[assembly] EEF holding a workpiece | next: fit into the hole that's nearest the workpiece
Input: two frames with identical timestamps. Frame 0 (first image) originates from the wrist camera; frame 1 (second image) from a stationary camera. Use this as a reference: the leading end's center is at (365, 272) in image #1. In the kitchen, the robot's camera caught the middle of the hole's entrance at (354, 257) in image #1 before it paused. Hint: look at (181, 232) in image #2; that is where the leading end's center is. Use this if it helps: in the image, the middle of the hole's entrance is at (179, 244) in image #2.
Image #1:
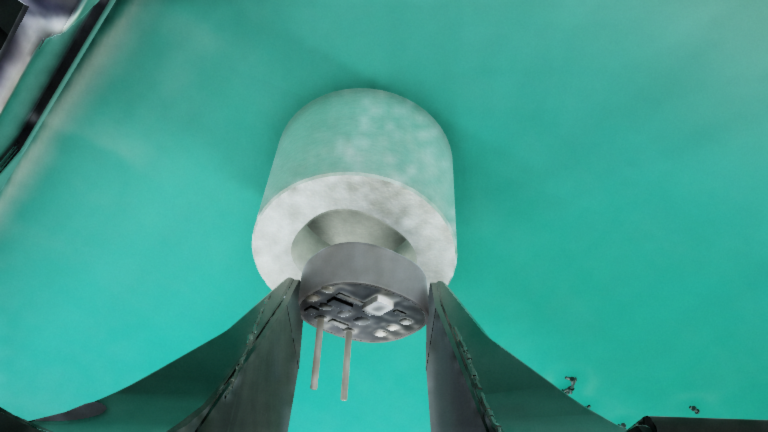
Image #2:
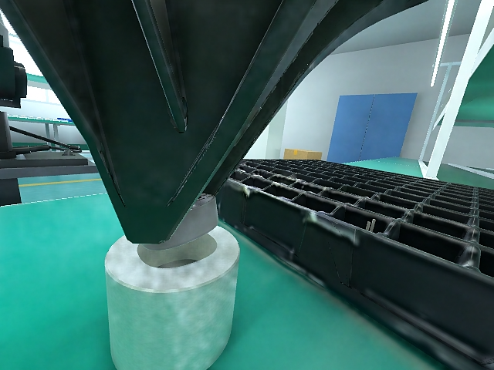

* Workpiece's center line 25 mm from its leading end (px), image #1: (358, 381)
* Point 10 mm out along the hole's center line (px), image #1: (350, 288)
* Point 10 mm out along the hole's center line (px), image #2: (180, 221)
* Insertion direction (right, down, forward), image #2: [-0.11, 0.97, 0.24]
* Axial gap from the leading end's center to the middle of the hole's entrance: 7 mm
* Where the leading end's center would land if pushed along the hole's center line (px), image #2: (181, 250)
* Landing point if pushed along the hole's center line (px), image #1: (367, 249)
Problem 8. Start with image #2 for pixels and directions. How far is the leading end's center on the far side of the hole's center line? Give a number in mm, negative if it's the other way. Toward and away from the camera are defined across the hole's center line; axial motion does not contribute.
-4
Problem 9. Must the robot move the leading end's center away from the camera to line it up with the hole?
Yes
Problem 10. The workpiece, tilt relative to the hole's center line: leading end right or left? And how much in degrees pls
Right, 14.3°
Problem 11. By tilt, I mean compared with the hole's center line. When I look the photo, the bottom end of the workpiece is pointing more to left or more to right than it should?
right
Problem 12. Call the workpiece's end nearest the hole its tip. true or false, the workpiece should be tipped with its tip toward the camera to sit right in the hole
false
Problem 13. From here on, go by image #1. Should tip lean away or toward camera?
away
